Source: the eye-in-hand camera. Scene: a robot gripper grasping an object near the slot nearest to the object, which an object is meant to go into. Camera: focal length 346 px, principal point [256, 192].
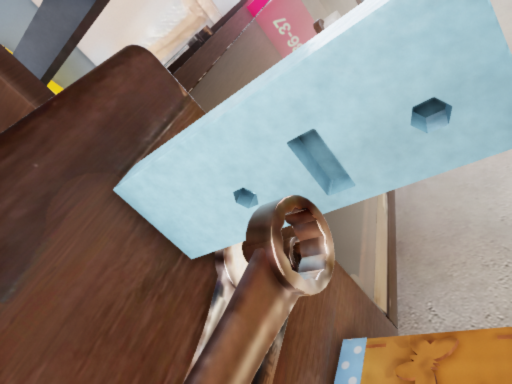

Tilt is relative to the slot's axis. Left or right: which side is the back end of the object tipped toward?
Left
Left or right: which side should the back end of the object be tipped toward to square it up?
Right
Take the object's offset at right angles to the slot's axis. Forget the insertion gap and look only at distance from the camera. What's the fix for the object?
Move it toward the camera.
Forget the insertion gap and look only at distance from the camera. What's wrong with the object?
Too far from the camera.
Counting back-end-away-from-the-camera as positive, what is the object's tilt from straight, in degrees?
-2 degrees
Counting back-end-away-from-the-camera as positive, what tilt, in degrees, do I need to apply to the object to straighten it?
2 degrees
